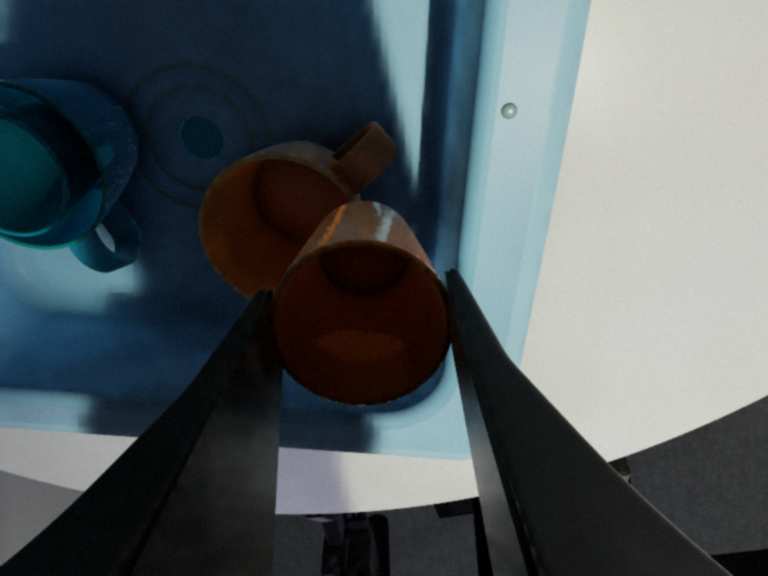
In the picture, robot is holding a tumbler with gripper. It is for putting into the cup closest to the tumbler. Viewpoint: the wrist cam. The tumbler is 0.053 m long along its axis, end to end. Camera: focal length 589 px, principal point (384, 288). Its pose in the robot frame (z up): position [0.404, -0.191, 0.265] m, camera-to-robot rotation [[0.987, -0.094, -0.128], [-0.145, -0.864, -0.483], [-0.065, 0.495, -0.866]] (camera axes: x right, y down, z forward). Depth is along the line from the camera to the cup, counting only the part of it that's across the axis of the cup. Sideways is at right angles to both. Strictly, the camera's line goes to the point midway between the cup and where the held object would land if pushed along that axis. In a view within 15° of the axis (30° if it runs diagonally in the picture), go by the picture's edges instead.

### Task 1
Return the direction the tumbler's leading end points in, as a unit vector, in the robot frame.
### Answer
[-0.10, -0.10, -0.99]
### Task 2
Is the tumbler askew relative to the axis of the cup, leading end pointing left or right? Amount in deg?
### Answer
left, 2 deg
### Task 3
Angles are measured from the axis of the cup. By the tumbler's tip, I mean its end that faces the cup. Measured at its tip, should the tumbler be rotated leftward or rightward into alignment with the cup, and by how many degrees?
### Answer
Rightward, 2°
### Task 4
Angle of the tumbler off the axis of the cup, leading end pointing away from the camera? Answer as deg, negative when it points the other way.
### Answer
8
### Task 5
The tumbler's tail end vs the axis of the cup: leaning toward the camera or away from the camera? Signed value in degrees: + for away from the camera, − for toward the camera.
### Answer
-8
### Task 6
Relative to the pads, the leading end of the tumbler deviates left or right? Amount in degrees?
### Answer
left, 2 deg
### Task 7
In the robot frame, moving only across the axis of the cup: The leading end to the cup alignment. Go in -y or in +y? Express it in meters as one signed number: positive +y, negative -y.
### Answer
-0.0031
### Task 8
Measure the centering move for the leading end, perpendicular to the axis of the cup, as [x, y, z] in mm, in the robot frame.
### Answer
[-31.7, -3.1, 0.0]
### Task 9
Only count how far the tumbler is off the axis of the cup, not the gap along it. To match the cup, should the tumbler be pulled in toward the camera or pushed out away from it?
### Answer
Pushed out
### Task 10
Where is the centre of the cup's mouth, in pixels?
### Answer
(281, 237)
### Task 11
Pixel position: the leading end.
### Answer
(364, 248)
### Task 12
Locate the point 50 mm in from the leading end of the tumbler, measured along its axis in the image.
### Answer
(361, 323)
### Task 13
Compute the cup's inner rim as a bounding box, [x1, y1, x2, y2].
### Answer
[202, 159, 360, 304]
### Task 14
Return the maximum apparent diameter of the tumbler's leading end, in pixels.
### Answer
100 px
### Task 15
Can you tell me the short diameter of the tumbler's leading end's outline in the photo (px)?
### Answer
94 px
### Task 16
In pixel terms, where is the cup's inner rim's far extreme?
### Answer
(261, 300)
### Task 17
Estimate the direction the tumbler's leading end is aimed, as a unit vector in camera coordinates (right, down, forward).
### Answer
[-0.02, -0.40, 0.92]
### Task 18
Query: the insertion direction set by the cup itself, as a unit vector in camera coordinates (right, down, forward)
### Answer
[0.07, -0.50, 0.87]
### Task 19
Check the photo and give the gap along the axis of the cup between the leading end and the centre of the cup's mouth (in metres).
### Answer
0.0228 m
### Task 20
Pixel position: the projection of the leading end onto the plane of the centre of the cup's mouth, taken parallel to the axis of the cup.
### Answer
(370, 219)
